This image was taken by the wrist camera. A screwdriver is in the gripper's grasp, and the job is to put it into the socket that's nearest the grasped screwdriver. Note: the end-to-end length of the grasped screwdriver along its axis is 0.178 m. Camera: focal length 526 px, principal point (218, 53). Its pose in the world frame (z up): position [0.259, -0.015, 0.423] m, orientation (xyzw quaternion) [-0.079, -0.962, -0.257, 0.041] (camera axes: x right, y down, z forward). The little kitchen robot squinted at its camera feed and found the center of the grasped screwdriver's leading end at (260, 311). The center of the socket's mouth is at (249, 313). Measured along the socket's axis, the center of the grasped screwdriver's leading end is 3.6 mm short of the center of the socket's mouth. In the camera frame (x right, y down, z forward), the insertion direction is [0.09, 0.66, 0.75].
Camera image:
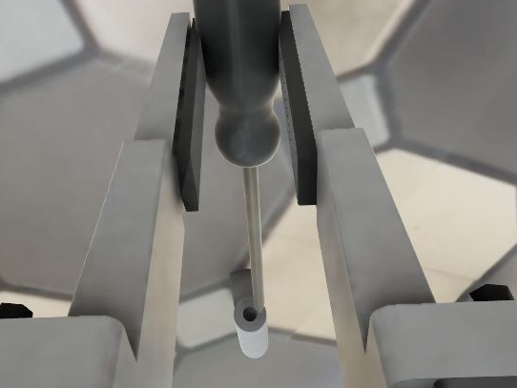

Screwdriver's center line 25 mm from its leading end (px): (257, 283)
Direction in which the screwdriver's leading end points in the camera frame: [0.08, 0.74, 0.66]
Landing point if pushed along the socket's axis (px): (260, 313)
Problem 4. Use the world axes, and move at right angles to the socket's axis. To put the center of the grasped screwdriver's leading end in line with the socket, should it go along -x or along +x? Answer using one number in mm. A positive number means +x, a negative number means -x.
4
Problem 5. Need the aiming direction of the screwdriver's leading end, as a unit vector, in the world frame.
[0.02, 0.98, -0.20]
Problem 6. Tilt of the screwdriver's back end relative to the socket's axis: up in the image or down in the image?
Up
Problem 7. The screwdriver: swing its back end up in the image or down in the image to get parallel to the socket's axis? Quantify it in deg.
7° down
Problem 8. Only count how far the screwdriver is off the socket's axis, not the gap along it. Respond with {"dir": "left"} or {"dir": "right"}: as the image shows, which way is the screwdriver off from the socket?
{"dir": "right"}
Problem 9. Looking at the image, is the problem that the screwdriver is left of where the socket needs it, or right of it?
It's right of it.
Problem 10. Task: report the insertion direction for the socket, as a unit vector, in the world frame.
[0.00, 0.95, -0.32]
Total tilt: 7°
